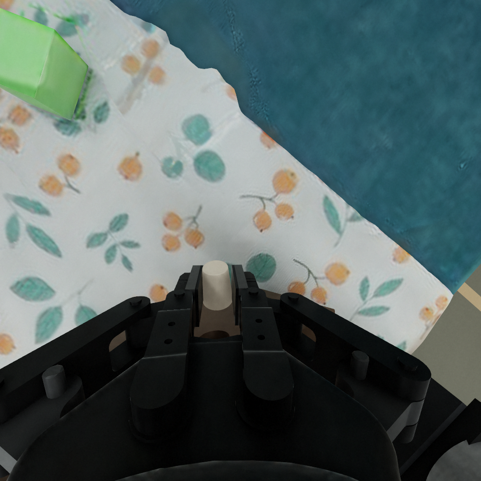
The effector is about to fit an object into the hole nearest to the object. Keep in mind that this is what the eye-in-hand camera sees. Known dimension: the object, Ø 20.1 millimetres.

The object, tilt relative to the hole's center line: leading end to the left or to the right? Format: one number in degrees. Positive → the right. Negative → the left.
-1
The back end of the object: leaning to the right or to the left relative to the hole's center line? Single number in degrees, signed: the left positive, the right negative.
-1
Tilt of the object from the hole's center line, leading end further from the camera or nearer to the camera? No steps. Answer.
Further
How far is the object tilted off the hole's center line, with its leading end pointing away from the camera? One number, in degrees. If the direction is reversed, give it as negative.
24
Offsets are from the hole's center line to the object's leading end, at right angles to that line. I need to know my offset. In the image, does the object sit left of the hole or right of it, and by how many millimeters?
Right of it, 6.2 mm
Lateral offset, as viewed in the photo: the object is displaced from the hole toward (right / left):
Right
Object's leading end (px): [217, 299]
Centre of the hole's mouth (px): [213, 338]
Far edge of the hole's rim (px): [212, 330]
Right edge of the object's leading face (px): [232, 297]
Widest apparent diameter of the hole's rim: 33 px
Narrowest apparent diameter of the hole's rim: 17 px
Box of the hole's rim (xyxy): [197, 330, 229, 348]
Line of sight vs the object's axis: 46 degrees
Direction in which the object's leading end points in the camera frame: [0.01, 0.87, 0.50]
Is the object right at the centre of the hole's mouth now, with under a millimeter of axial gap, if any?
No
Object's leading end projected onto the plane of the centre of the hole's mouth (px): [222, 337]
